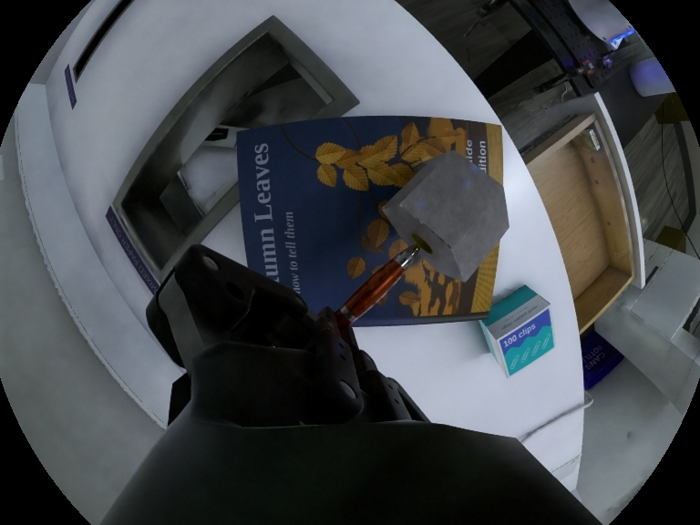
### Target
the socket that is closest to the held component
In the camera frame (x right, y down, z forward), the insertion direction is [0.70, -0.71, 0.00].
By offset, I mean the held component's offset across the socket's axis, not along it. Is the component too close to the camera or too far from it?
Too far
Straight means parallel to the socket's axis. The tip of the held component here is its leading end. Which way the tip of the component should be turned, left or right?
It should be turned to the left.
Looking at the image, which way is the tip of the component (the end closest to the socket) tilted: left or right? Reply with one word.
right
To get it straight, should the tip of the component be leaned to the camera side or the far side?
Lean it 7.9° to the far side.
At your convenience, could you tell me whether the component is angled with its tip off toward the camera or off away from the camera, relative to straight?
Toward
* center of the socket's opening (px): [422, 243]
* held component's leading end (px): [418, 245]
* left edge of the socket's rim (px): [411, 234]
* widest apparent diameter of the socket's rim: 28 px
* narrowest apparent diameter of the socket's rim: 7 px
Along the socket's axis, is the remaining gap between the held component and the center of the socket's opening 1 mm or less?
yes
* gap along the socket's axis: 0.6 mm
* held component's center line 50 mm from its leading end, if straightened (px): [355, 310]
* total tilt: 8.2°
